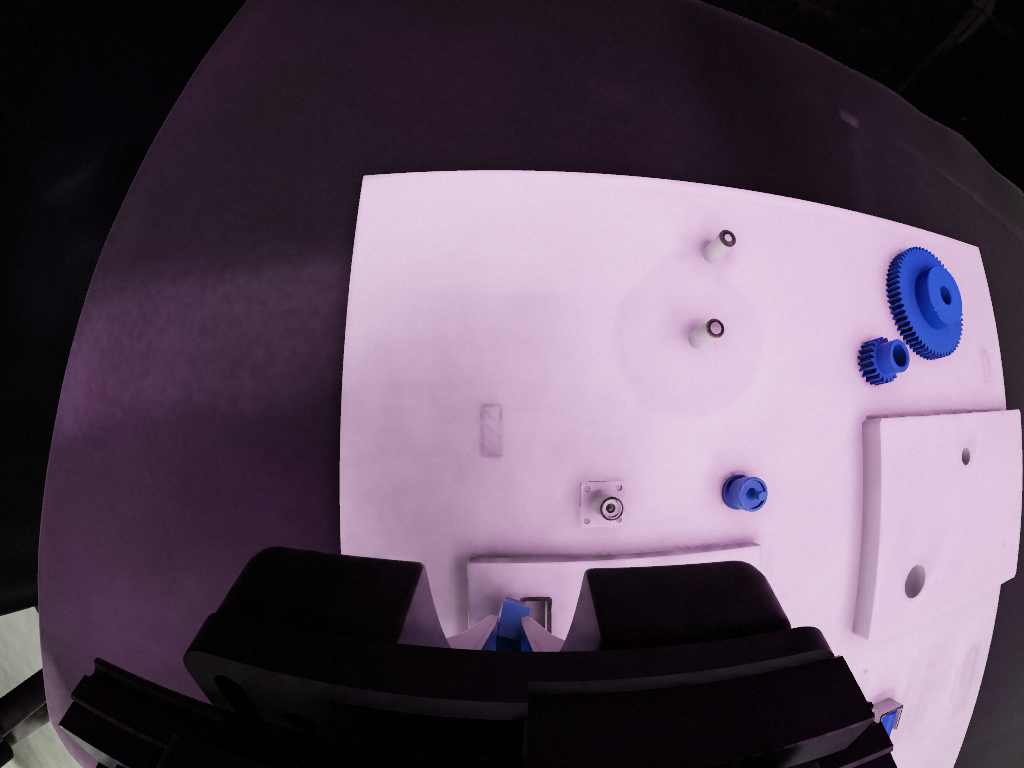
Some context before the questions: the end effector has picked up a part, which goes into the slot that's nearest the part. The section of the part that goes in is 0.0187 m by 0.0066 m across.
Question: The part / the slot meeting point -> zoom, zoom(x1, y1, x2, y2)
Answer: zoom(440, 550, 570, 680)
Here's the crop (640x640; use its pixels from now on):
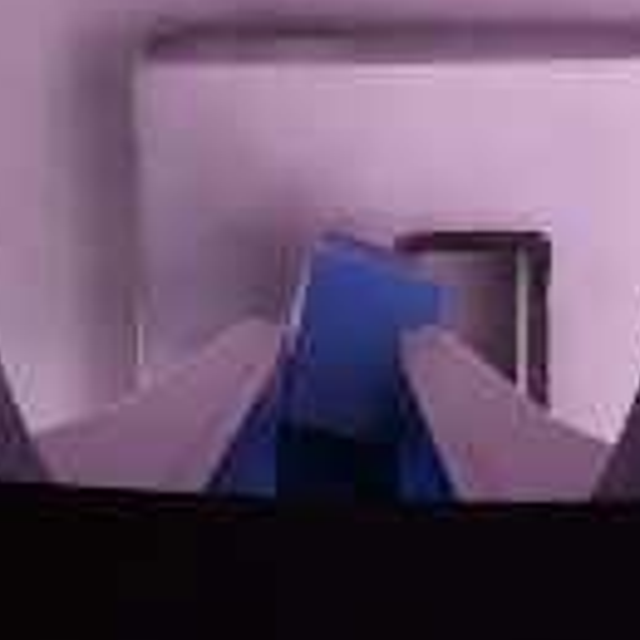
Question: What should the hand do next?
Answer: Turn the part 15.9 deg counterclockwise, as seen from its back end. Move the part 0.97 cm right and 0.44 cm away from the camera. Then guide it straight in.
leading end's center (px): x=335, y=355
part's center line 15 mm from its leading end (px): x=333, y=432
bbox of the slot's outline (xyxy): [413, 249, 530, 498]
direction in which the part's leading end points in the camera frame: [0.00, 0.14, 0.99]
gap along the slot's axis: 0.38 cm
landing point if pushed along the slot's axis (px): x=335, y=337
